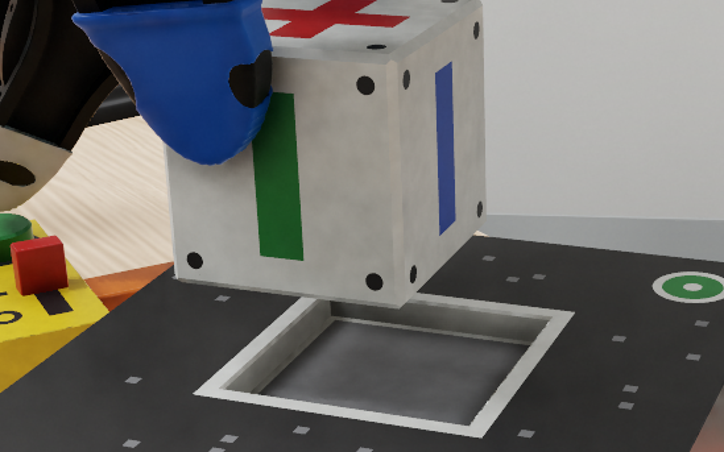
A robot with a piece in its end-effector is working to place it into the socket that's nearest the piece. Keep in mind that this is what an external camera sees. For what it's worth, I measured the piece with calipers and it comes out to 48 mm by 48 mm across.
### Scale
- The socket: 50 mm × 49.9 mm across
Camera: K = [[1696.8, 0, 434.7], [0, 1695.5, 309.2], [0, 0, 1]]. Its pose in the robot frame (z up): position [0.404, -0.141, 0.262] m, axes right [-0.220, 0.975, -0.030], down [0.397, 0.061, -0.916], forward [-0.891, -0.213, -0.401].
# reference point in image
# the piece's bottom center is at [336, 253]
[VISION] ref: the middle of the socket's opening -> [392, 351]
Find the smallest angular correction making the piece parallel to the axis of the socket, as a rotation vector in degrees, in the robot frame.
[0, 1, 0]
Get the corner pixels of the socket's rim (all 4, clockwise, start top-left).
[221, 388], [329, 289], [551, 317], [468, 425]
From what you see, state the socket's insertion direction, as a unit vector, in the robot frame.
[0.00, 0.00, -1.00]
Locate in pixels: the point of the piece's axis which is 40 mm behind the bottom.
[325, 58]
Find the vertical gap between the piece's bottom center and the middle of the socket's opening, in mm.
17 mm
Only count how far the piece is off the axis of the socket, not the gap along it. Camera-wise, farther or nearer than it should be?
Farther
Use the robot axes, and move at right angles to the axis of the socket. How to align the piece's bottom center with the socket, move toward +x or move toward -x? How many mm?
+x, 8 mm
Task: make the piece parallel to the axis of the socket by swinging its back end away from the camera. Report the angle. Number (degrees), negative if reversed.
-1
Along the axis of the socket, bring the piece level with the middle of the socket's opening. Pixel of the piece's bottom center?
[340, 330]
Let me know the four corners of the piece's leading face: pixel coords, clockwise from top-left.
[171, 284], [279, 204], [488, 225], [403, 313]
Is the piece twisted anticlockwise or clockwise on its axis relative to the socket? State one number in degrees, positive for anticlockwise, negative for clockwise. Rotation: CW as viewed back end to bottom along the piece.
0
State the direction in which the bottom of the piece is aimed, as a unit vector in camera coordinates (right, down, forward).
[0.03, 0.92, 0.39]
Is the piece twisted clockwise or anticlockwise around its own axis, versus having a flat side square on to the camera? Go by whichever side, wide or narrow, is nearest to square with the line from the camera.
Clockwise
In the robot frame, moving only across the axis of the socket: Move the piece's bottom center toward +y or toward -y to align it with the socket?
+y
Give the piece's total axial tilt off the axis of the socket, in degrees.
1°
